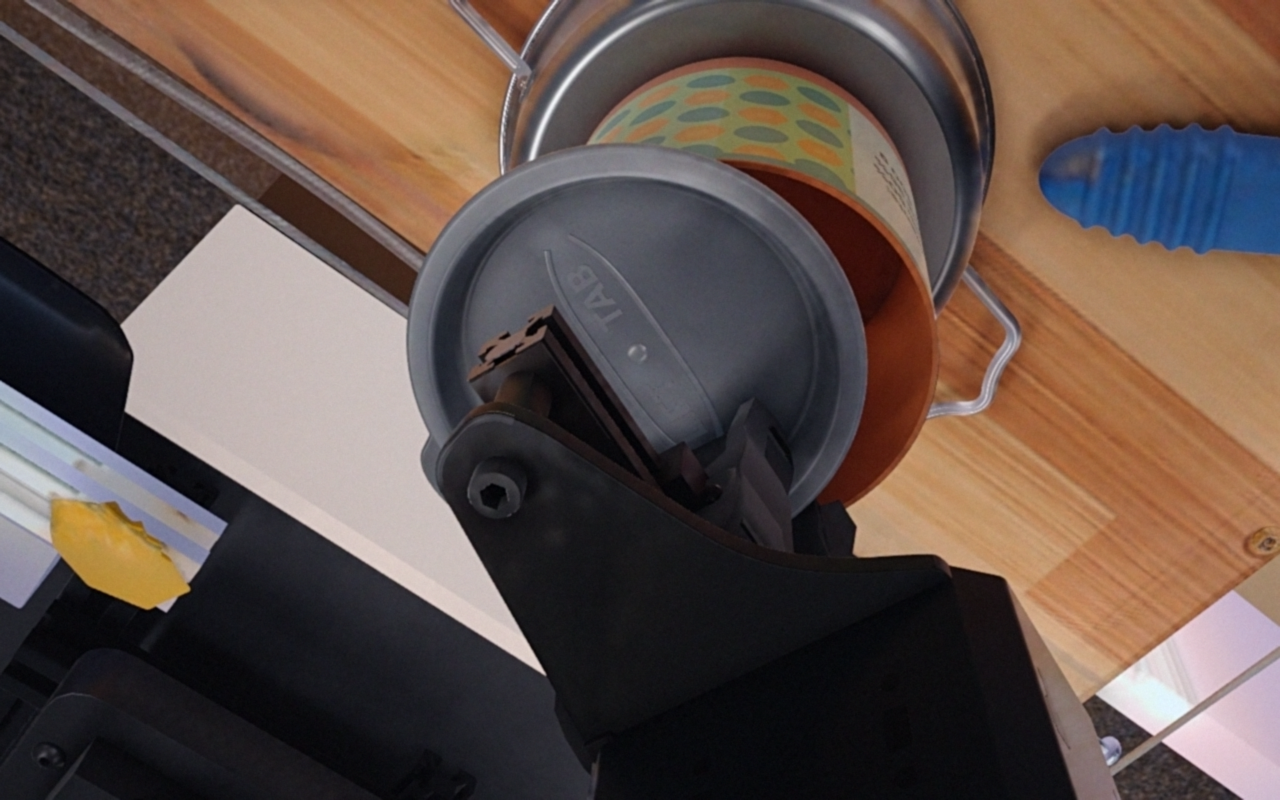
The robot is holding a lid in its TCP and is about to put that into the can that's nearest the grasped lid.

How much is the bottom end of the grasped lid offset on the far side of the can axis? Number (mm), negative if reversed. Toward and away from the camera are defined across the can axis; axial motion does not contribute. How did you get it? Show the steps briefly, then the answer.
Leading end at (638, 352), can at (721, 364)
Gap along the axis ≈ 2.2 mm
Pushed straight in, it lands at (639, 345)
Its miss has a component of 8.3 px to the near side
Scale that way ≈ 6.02 px/mm
Offset = 8.3 / 6.02 = 1.4 mm
Answer: -1.4
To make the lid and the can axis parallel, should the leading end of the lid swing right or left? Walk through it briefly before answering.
Leading end at (638, 352)
10 mm back along its center line: (628, 383)
If it were straight, that would be at (632, 385)
The difference has a component of 3.7 px left
At about 7.19 px/mm, that's 3.7 / 7.19 = 0.5 mm
Its rear end leans asin(0.5 / 10) = 3° that way, so its leading end points right
Answer: left
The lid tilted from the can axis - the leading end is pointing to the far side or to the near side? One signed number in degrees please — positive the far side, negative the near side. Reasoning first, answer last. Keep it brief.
Leading end at (638, 352)
10 mm back along its center line: (628, 383)
If it were straight, that would be at (632, 385)
The difference has a component of 2.1 px to the near side
At about 6.27 px/mm, that's 2.1 / 6.27 = 0.3 mm
Its rear end leans asin(0.3 / 10) = 2° that way, so its leading end points to the far side
Answer: 2
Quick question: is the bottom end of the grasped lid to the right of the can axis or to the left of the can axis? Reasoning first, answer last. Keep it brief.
Leading end at (638, 352), can at (721, 364)
Gap along the axis ≈ 2.2 mm
Pushed straight in, it lands at (639, 345)
Its miss has a component of 83.3 px left
Scale that way ≈ 6.8 px/mm
Offset = 83.3 / 6.8 = 12.2 mm
Answer: left
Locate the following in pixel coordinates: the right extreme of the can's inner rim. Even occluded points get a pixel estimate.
(928, 391)
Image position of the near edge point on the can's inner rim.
(750, 167)
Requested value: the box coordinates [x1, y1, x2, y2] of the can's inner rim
[518, 168, 929, 532]
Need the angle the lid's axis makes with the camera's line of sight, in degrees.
27
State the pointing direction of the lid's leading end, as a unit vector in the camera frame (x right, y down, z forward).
[0.14, -0.46, 0.88]
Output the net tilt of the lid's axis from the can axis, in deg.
4
